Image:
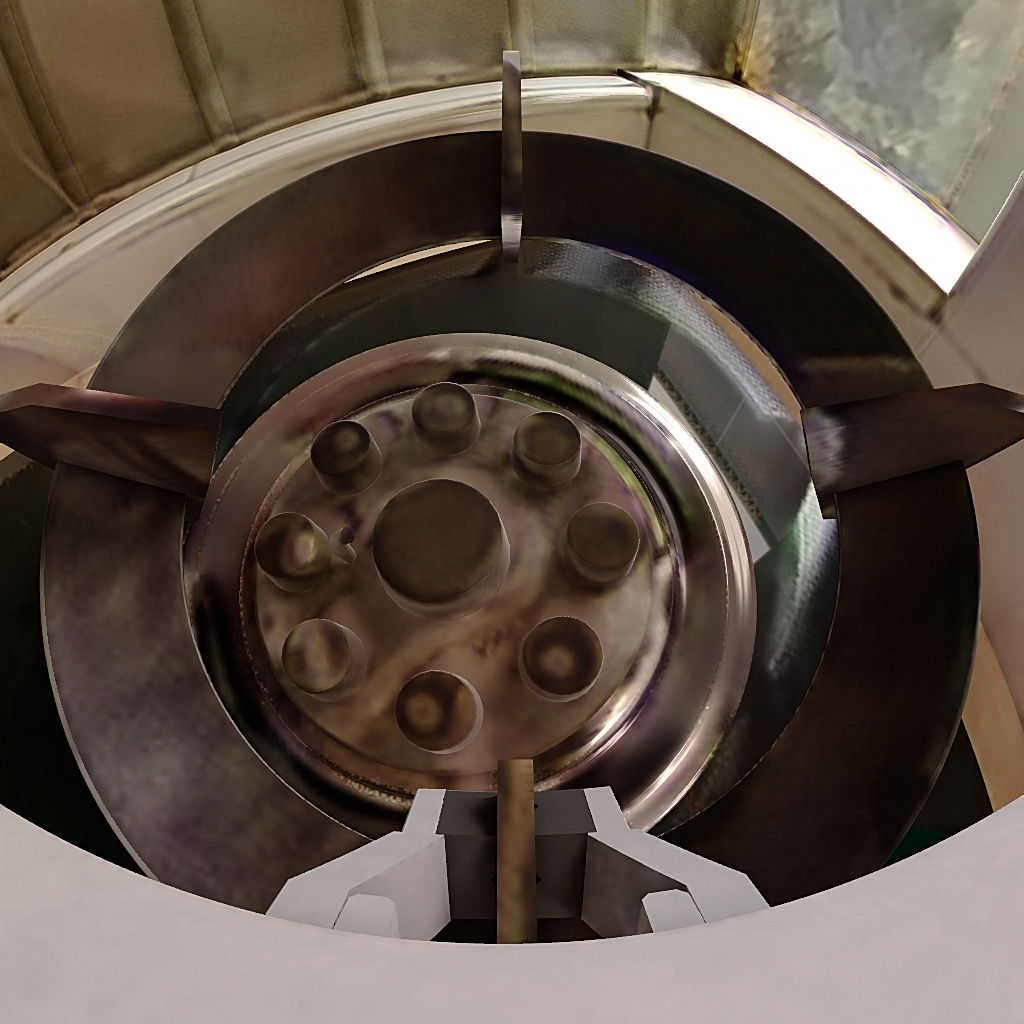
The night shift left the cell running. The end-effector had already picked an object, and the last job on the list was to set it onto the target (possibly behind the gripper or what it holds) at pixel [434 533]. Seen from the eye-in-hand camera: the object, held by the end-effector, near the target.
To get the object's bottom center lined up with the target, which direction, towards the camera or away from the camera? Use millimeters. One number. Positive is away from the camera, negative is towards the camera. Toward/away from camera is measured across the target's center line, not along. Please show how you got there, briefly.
Bottom at (511, 512), target at (434, 533)
Gap along the axis ≈ 15.2 mm
Pushed straight on, it lands at (511, 534)
Its miss has a component of 14.9 px towards the camera
Scale that way ≈ 3.0 px/mm
Offset = 14.9 / 3.0 = 5.0 mm
Answer: 5.0
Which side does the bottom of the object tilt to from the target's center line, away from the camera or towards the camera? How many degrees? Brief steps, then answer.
Bottom at (511, 512)
50 mm back along its center line: (513, 422)
If it were straight, that would be at (510, 398)
The difference has a component of 23.1 px towards the camera
At about 4.25 px/mm, that's 23.1 / 4.25 = 5.4 mm
Its tail end leans asin(5.4 / 50) = 6° that way, so its bottom points away from the camera
Answer: away, 6°
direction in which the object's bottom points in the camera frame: [-0.01, 0.34, 0.94]
